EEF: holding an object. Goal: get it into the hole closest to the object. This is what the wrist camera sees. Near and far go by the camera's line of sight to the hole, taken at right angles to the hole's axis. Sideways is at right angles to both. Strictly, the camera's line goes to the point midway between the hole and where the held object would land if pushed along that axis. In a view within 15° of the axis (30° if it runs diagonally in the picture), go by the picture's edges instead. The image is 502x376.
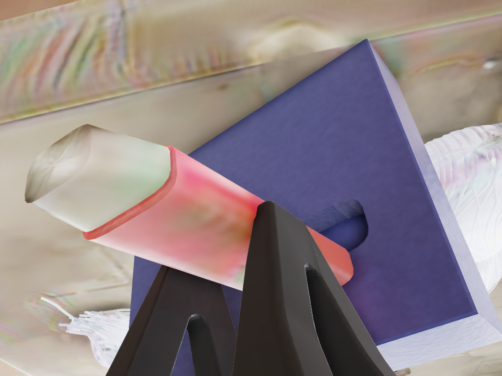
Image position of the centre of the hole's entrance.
(320, 237)

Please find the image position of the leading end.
(312, 276)

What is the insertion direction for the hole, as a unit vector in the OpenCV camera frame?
[0.62, 0.44, 0.65]

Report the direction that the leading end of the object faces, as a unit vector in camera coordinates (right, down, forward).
[0.59, 0.36, 0.72]

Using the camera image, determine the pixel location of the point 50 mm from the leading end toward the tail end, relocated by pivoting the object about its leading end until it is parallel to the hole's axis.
(187, 202)

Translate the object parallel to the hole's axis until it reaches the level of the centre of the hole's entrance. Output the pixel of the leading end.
(318, 280)

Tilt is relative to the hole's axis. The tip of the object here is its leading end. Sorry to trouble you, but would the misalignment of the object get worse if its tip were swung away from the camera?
Yes

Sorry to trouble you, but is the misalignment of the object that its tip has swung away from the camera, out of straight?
Yes

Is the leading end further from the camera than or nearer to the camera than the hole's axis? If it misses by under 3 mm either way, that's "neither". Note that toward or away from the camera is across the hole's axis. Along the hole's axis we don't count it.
nearer

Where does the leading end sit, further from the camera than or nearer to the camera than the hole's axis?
nearer
